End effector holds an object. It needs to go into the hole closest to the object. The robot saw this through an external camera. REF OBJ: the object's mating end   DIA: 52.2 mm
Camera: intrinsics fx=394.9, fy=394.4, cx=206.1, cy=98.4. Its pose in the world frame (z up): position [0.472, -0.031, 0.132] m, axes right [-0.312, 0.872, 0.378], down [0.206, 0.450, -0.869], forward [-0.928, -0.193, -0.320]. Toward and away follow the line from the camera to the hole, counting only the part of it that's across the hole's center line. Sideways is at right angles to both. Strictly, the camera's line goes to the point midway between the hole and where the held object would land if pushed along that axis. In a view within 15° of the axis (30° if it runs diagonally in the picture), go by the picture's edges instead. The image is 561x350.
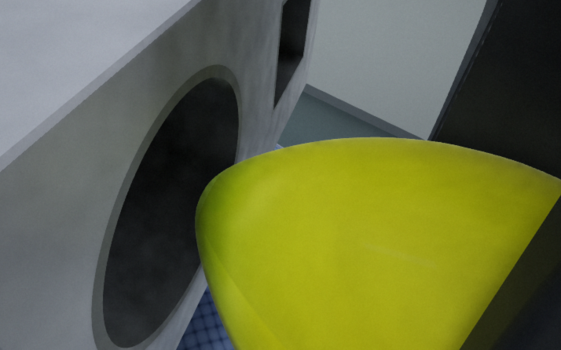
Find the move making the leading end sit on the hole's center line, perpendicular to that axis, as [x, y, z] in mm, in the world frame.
[-0.3, 0.9, -3.5]
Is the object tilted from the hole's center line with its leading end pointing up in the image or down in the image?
Up
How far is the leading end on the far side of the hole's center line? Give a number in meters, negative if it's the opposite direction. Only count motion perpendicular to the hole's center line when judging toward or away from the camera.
-0.002
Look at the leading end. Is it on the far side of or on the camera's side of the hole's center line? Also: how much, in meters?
Camera's side, 0.002 m
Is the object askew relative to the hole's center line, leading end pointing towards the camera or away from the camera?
Towards
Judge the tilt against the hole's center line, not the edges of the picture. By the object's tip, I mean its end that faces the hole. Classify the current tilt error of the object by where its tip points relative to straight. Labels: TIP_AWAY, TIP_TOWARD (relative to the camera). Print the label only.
TIP_TOWARD
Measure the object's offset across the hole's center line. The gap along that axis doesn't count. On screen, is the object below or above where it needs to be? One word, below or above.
above
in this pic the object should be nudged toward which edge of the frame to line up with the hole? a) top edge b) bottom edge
b
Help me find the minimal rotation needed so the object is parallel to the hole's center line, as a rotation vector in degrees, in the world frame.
[9, -1, 1]
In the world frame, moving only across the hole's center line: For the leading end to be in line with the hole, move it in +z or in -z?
-z
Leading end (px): (203, 194)
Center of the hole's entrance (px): (188, 205)
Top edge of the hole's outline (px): (232, 87)
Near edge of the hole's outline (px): (129, 186)
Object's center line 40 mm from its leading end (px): (415, 310)
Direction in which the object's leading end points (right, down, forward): [-0.86, -0.39, 0.33]
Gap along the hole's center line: 0.003 m
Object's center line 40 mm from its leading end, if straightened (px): (429, 278)
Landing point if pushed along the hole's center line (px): (190, 189)
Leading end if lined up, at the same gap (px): (201, 210)
